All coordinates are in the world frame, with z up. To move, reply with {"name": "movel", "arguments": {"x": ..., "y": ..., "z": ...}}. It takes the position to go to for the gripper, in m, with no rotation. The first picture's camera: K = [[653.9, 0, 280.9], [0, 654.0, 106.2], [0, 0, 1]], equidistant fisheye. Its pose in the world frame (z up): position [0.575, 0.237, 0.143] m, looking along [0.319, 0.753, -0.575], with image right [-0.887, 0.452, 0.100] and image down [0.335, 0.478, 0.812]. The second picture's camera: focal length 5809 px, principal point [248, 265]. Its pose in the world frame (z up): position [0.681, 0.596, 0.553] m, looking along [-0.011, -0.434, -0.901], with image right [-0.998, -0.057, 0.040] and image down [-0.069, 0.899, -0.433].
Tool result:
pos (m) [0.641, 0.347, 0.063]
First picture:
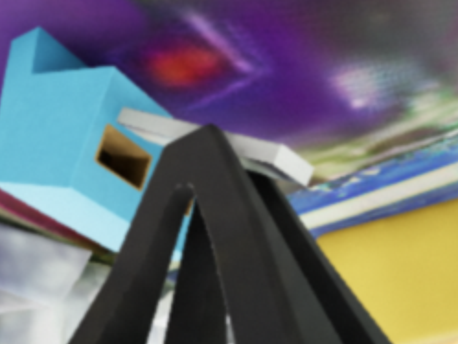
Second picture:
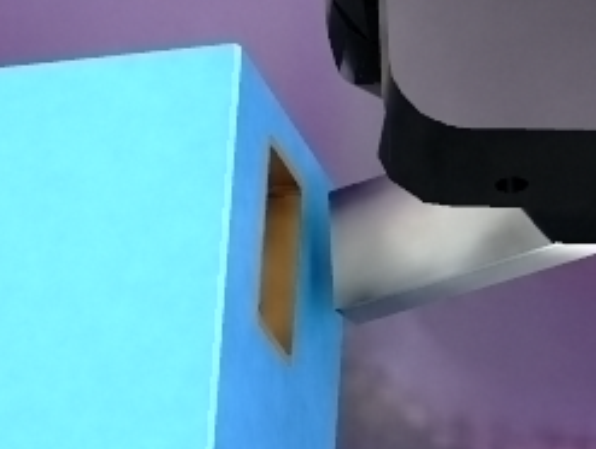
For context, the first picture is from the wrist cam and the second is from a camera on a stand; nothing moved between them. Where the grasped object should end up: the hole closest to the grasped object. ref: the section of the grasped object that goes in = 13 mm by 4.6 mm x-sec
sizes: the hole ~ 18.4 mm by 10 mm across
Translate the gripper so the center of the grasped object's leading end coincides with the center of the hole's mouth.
{"name": "movel", "arguments": {"x": 0.647, "y": 0.350, "z": 0.070}}
